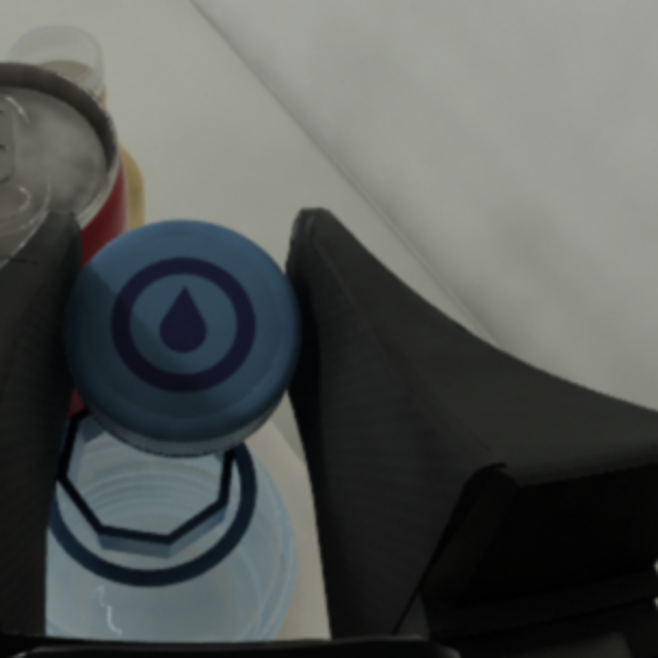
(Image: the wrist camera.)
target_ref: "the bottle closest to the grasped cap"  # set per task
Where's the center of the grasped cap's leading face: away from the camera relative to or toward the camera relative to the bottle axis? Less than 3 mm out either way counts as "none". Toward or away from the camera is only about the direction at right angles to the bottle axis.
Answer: away
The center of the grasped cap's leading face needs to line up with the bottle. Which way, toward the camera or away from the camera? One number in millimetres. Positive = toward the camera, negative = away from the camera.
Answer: 14.4
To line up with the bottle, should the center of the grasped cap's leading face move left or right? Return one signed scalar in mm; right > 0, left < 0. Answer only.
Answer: -4.6
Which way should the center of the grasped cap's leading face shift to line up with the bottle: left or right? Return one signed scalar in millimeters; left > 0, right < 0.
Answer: 4.6
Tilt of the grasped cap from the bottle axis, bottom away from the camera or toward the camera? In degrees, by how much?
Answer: away, 11 degrees
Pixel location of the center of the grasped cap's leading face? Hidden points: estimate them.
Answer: (180, 351)
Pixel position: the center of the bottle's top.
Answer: (146, 460)
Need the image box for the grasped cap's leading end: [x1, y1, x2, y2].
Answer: [70, 251, 290, 458]
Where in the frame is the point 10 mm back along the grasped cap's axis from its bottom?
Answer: (182, 330)
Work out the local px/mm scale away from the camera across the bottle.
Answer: 6.6
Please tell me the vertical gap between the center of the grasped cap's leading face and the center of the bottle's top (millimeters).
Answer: 6.3 mm
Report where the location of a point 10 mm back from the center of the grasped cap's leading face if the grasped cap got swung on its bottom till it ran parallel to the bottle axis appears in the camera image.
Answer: (182, 317)
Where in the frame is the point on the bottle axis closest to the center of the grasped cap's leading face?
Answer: (145, 445)
